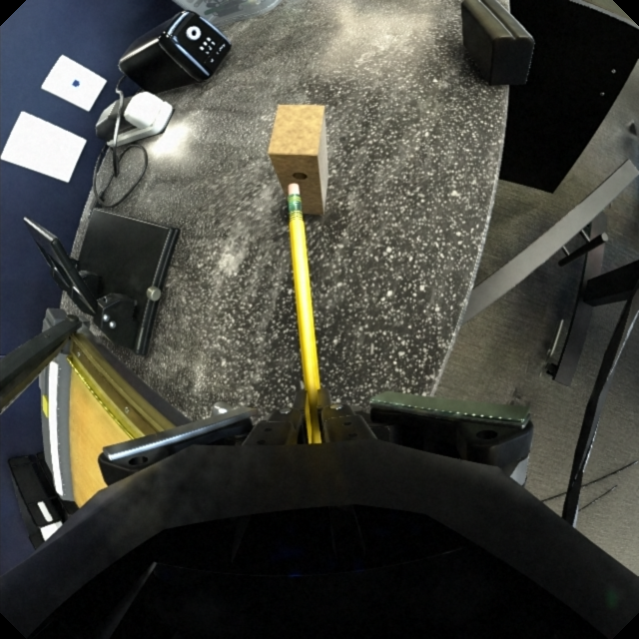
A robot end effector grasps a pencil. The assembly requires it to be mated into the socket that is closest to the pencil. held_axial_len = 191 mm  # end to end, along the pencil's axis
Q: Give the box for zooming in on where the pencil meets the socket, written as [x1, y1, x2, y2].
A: [260, 160, 360, 260]
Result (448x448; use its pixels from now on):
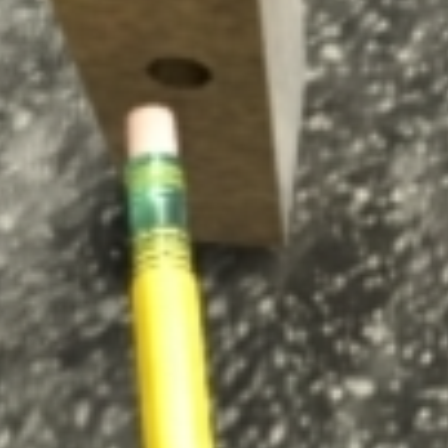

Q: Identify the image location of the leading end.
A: (149, 115)

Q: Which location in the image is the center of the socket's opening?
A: (178, 73)

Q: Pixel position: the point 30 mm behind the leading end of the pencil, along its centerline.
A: (167, 324)

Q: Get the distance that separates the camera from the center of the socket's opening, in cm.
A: 18.5 cm

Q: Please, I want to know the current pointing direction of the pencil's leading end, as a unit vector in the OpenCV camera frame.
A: [-0.10, -0.99, 0.07]

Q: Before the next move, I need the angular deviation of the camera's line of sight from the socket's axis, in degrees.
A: 63°

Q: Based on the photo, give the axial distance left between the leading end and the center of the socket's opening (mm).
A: 7.9 mm

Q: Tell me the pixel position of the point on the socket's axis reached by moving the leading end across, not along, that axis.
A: (171, 124)

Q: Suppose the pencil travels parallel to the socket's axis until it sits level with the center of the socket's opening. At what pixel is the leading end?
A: (157, 64)

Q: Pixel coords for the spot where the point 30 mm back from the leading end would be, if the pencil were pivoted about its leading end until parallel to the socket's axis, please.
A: (119, 330)

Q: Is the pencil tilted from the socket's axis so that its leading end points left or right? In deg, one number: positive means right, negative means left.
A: -11

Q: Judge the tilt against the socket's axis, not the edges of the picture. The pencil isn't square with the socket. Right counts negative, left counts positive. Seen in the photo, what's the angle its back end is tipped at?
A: -11°

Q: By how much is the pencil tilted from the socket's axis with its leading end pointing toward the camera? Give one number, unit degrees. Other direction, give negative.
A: -5

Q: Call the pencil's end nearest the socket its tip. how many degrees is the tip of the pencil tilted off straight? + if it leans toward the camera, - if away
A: -5°

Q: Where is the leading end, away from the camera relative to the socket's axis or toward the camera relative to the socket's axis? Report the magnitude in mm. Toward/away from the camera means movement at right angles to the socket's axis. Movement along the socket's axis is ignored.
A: Toward, 1.8 mm
